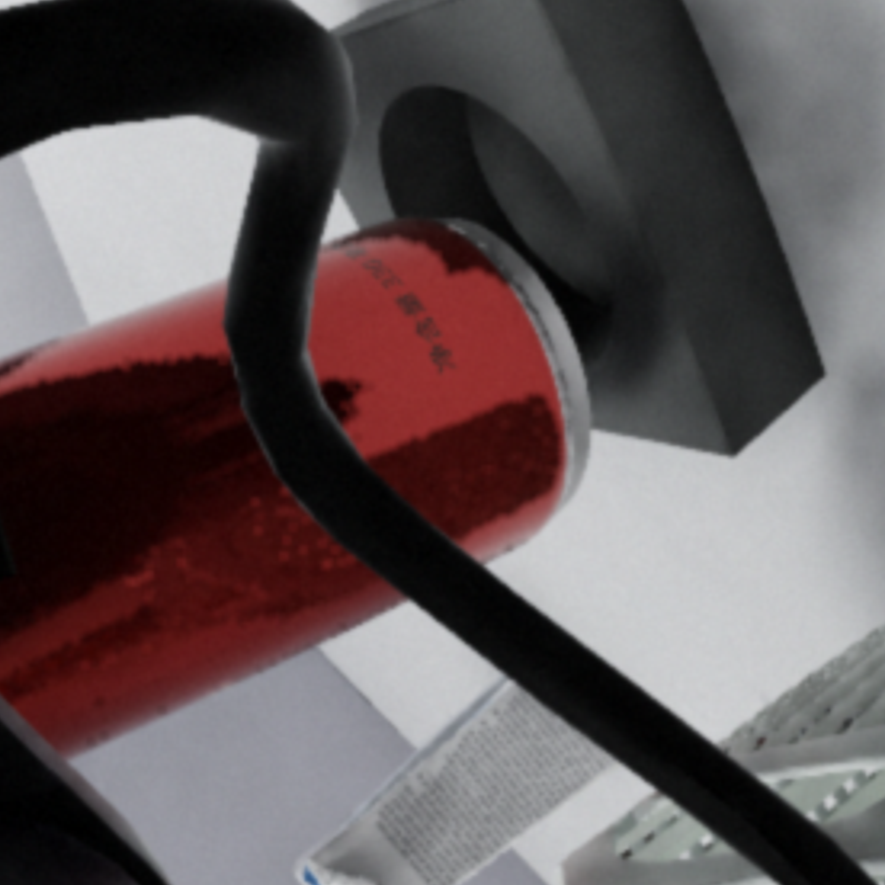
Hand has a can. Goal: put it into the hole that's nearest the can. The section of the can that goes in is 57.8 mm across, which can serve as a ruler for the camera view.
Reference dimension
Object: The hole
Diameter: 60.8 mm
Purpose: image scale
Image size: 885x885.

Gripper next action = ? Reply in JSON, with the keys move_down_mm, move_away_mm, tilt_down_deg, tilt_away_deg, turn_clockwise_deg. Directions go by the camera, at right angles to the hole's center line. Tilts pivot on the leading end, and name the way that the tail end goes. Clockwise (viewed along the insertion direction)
{"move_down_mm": -19.2, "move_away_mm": 11.1, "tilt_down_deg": 12, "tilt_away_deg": 5, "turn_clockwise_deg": 0}

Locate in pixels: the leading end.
[490, 368]

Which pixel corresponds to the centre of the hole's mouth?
[488, 234]

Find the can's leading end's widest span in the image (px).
316 px

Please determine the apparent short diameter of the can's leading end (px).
163 px

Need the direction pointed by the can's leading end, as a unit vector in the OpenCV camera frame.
[0.87, -0.38, 0.31]

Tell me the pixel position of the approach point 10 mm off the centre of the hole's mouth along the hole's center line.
[448, 261]

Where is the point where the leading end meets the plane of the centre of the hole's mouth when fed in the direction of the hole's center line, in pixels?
[576, 305]
